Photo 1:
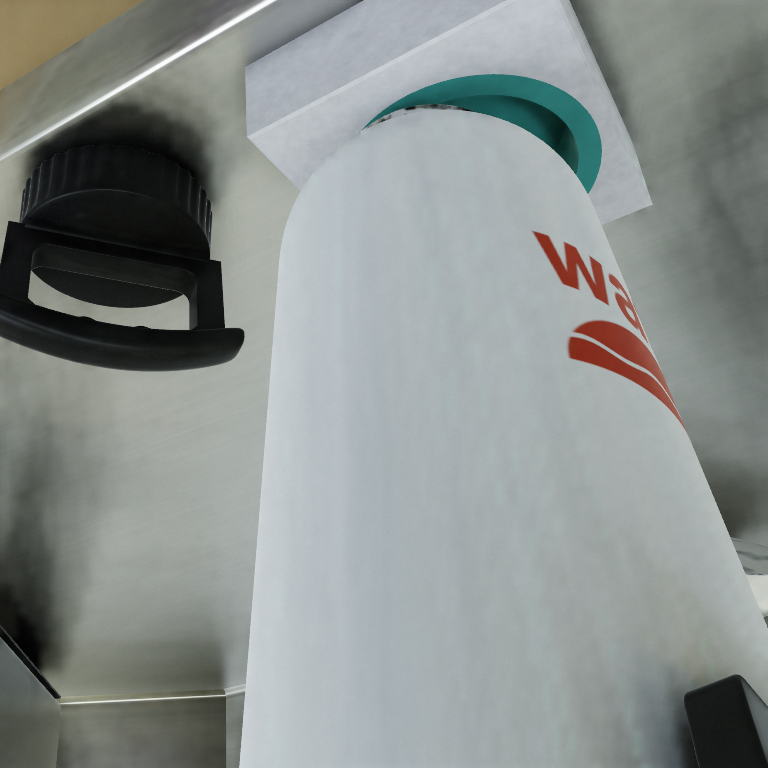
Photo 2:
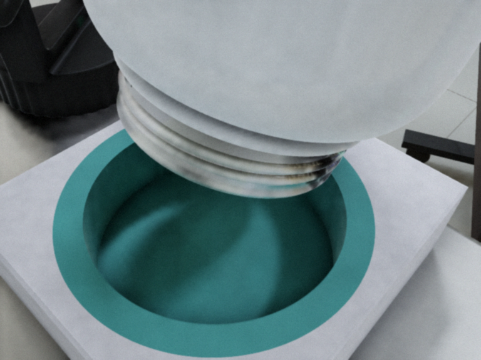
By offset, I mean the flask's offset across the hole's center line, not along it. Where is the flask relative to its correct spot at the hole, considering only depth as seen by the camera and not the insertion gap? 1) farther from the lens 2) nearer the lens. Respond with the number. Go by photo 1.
2

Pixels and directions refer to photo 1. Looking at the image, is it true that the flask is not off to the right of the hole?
Yes

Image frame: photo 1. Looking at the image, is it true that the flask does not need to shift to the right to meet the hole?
No

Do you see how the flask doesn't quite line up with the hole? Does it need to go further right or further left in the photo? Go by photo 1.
It needs to go further right.

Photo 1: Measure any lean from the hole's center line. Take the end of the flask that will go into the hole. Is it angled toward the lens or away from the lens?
Away from the lens

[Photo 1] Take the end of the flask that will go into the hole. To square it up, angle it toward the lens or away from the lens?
Toward the lens

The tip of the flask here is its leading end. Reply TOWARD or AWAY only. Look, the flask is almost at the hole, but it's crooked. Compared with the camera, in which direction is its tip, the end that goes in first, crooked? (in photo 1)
AWAY
